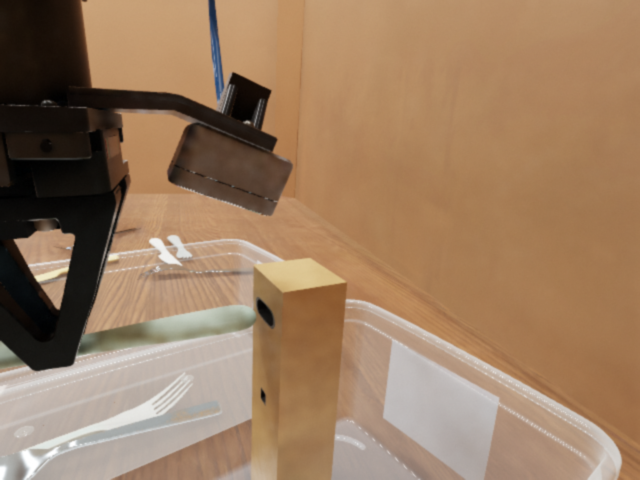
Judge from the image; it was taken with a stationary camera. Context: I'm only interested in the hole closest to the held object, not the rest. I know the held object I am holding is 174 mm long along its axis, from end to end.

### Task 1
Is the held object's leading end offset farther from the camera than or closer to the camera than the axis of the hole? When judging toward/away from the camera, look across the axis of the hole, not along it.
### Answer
Farther

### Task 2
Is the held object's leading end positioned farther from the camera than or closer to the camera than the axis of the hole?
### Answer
Farther

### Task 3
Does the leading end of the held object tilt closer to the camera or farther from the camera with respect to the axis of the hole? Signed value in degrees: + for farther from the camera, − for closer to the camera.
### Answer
+1

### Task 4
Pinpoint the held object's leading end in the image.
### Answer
[255, 314]

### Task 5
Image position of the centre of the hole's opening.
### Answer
[264, 312]

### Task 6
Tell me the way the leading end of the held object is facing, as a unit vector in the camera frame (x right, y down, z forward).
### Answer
[0.87, -0.08, 0.49]

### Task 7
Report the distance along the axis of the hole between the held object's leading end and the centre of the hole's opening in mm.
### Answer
3 mm

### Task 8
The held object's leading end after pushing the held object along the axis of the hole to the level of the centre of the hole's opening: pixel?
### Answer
[260, 313]
